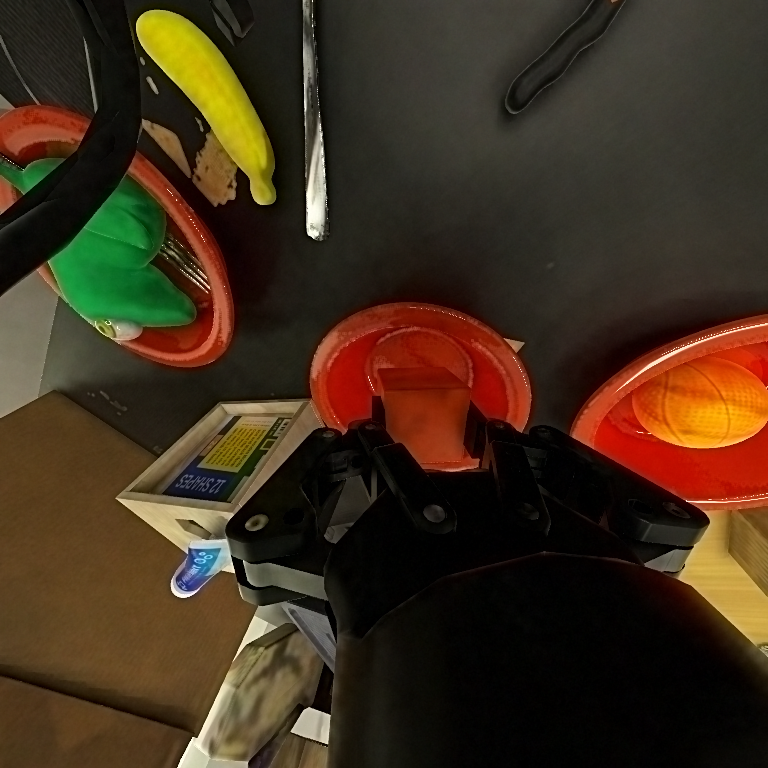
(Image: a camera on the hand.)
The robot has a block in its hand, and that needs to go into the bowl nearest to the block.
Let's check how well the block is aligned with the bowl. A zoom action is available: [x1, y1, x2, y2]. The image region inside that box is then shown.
[180, 160, 600, 580]
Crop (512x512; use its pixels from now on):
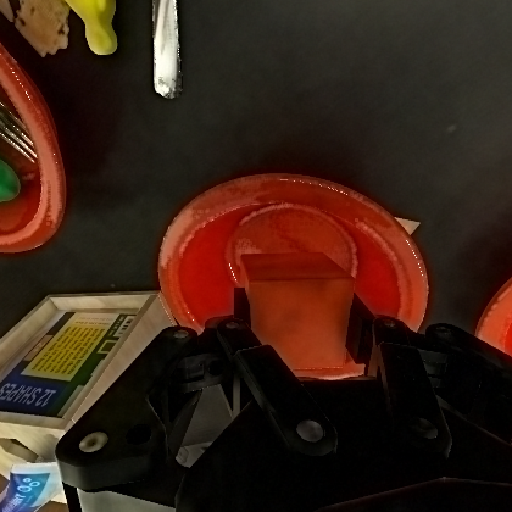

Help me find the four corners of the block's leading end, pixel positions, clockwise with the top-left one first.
(240, 252), (323, 251), (317, 325), (241, 327)

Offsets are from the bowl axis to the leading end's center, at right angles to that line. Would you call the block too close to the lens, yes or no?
Yes

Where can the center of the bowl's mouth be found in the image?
(279, 304)

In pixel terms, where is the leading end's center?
(280, 291)

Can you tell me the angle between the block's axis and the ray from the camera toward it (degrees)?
26

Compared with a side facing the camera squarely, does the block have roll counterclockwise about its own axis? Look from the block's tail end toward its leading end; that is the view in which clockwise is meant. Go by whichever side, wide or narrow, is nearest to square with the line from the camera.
No

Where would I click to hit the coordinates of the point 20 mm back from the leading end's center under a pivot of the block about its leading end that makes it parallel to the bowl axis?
(275, 315)

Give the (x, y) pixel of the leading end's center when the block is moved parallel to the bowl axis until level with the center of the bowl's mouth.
(285, 271)

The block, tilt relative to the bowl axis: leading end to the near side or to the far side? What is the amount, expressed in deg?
18° to the far side

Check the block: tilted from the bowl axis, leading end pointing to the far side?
Yes

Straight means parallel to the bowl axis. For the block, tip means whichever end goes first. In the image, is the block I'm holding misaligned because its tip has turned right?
No

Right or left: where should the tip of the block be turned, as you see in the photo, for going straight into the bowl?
right

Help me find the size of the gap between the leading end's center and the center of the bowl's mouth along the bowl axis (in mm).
18.9

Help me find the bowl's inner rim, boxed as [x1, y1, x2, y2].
[176, 202, 400, 373]
